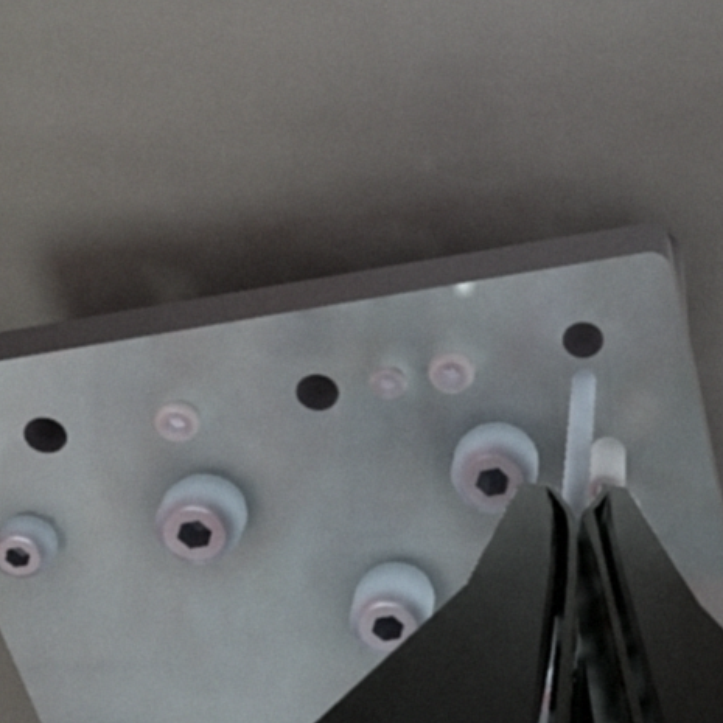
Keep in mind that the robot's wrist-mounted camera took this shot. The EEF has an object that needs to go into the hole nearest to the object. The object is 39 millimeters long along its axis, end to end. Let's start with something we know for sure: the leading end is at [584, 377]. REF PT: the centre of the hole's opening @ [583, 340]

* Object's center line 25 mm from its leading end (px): [576, 489]
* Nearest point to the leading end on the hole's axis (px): [582, 348]
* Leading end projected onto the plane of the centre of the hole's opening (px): [584, 369]
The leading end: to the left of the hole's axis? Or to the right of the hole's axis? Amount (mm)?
0 mm
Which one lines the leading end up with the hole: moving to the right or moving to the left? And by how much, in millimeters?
0 mm
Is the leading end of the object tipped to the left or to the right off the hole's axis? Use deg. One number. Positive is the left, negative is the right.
-1
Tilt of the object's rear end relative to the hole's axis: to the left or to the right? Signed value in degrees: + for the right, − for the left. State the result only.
-1
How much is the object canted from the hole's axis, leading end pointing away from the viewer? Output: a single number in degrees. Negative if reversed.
-1
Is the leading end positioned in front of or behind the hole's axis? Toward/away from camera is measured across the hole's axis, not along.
Behind
